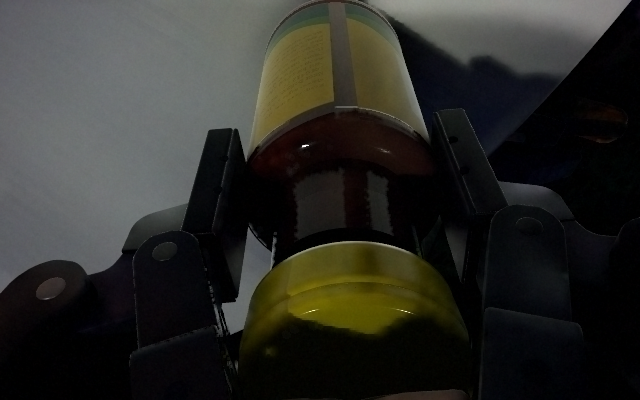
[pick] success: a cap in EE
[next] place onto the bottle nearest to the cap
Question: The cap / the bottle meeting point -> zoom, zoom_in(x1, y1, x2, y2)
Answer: zoom_in(200, 120, 480, 400)
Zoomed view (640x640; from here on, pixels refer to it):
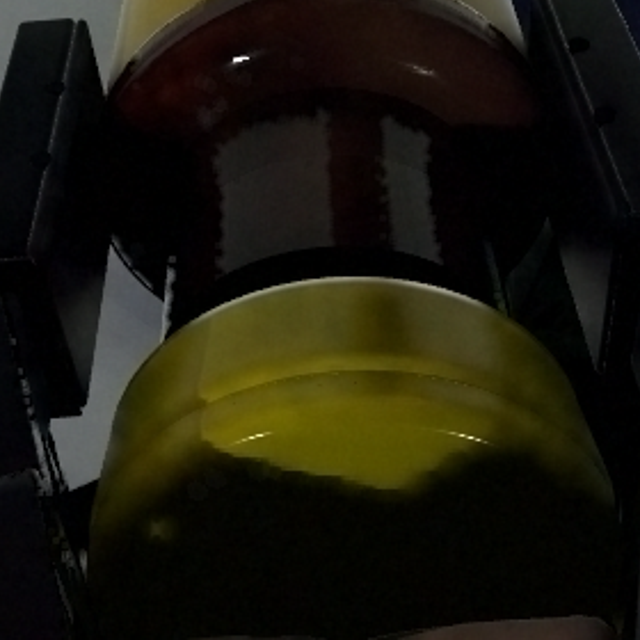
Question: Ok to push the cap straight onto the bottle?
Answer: Not yet. Swing the cap's back end 7.5° to the far side, pivoting on its leading end. Then push it straight on.
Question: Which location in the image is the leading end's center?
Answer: (345, 461)
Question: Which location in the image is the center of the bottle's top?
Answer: (336, 372)
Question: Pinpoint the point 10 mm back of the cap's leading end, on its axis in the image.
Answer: (352, 560)
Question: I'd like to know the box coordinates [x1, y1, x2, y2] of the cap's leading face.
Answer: [111, 276, 581, 606]
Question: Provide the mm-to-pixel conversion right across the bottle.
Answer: 11.0
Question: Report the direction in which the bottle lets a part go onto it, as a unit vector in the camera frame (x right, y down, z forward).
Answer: [-0.01, -0.66, 0.75]
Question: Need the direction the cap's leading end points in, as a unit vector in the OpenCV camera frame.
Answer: [0.00, -0.55, 0.83]
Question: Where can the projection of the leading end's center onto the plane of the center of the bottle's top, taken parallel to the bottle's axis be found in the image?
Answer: (339, 367)
